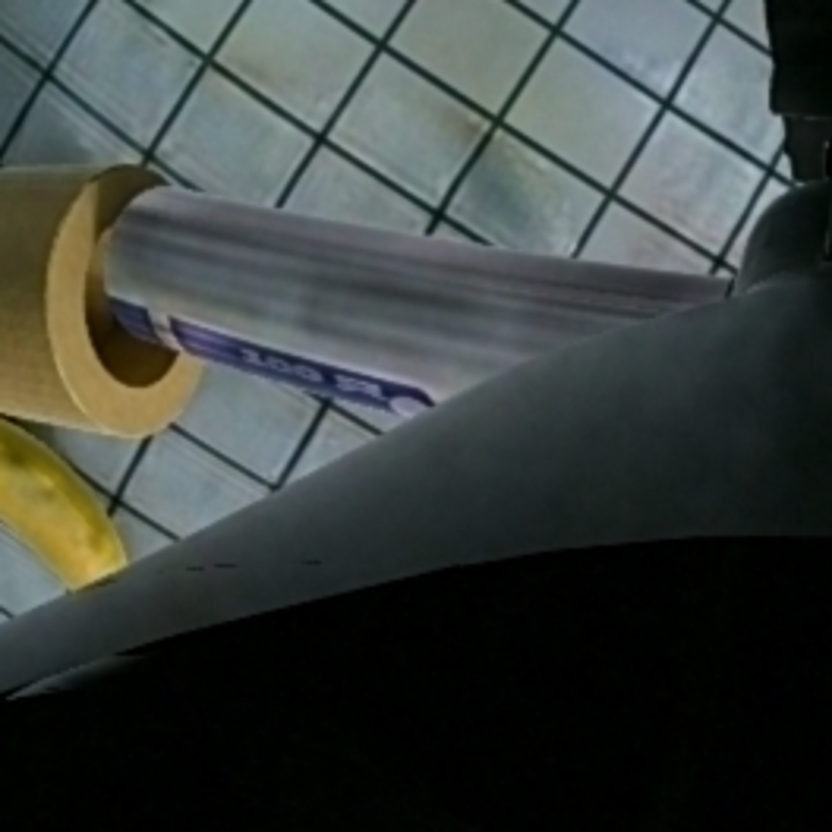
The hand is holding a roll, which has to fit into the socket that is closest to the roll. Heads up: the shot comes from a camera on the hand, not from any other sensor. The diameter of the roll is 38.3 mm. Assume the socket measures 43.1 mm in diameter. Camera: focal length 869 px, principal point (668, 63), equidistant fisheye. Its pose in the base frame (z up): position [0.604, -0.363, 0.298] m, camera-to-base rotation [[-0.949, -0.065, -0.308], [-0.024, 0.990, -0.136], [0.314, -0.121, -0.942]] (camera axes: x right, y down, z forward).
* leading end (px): (153, 261)
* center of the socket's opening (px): (139, 301)
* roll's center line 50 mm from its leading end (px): (312, 303)
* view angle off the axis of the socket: 51°
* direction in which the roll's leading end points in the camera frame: [-0.98, -0.07, 0.21]
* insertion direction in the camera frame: [-1.00, 0.07, 0.06]
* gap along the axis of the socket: 3.9 mm
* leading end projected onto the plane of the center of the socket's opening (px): (141, 260)
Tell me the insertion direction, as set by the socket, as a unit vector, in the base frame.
[0.92, 0.08, -0.38]
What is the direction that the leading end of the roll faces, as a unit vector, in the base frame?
[0.87, -0.07, -0.50]
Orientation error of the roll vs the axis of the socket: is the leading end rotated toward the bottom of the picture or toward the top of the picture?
up
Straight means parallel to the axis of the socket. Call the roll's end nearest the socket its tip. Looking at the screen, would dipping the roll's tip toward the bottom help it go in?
Yes
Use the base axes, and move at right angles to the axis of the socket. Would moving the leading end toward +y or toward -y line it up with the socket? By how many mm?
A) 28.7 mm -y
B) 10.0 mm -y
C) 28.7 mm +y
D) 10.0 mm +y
D
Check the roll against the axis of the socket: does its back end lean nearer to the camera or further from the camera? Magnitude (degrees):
nearer, 6°
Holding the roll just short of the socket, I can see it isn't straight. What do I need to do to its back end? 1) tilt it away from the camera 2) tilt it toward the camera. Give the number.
1
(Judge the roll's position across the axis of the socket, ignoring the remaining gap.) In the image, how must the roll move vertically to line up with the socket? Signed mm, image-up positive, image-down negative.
-10.1 mm
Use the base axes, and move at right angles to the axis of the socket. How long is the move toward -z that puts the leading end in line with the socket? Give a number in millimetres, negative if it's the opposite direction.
-1.9
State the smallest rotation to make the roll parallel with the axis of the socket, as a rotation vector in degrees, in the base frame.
[4, -7, 8]
